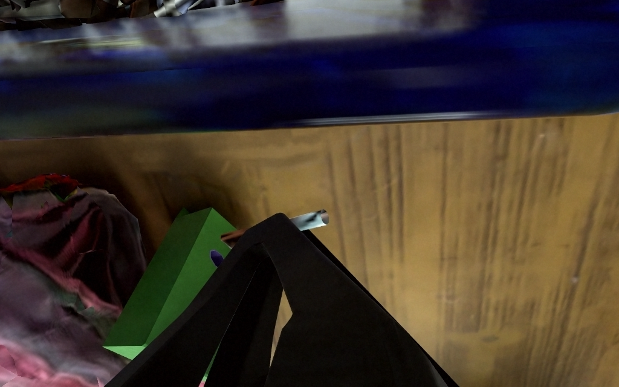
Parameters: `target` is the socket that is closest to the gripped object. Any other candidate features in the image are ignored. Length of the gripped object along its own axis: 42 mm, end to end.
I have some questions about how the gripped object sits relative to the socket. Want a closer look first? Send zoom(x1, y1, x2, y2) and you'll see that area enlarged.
zoom(160, 190, 260, 290)
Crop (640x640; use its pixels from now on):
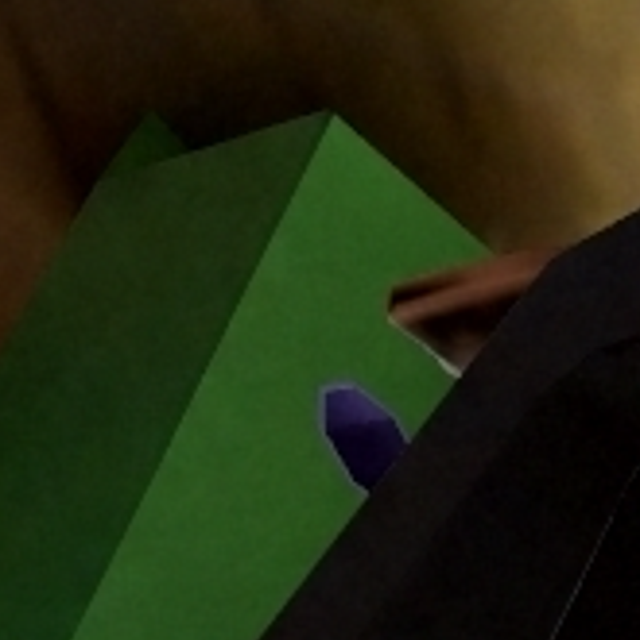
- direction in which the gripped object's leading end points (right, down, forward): [-0.83, 0.25, 0.50]
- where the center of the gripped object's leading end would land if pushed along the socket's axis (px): [316, 362]
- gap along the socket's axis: 7.7 mm

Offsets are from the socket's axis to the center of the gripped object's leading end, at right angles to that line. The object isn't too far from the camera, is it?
No, it isn't.

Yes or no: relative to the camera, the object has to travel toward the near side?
No
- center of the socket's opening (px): [373, 448]
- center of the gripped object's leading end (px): [411, 340]

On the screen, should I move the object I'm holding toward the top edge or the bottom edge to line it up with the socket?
bottom
